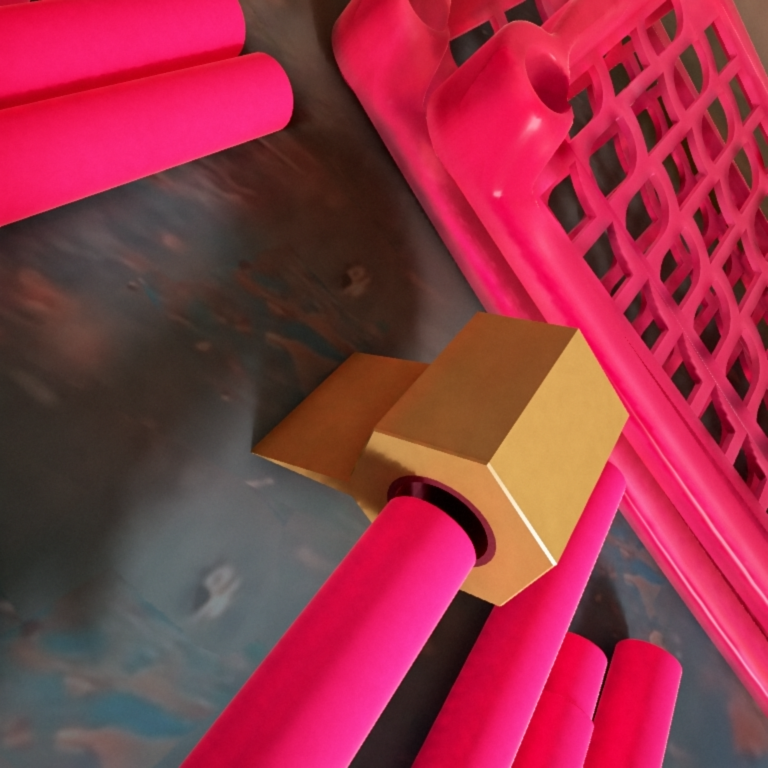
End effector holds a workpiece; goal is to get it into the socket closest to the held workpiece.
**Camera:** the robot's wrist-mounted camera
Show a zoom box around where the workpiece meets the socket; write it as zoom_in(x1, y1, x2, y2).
zoom_in(190, 380, 550, 740)
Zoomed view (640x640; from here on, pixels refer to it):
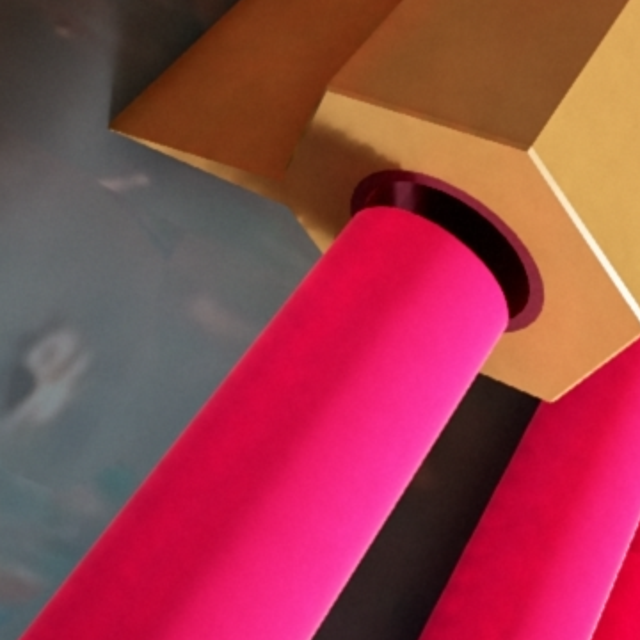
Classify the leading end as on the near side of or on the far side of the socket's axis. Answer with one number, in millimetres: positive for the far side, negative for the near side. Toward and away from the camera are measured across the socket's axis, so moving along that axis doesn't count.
-0.6
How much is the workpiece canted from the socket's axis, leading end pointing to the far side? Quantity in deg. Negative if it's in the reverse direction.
-3.1
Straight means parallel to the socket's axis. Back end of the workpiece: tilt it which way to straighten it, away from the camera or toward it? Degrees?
Toward the camera, 3.1°
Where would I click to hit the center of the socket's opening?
(443, 253)
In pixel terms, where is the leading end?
(427, 272)
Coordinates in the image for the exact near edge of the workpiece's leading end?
(453, 234)
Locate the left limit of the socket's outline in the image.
(366, 198)
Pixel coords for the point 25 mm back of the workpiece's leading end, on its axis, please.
(325, 416)
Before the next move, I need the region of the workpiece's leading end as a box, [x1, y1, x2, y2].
[351, 204, 509, 338]
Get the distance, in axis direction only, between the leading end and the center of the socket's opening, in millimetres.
4.5
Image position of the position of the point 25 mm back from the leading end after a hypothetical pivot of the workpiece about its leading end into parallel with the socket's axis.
(330, 415)
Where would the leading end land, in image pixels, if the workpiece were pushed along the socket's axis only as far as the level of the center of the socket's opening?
(442, 250)
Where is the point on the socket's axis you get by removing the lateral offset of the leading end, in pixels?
(427, 276)
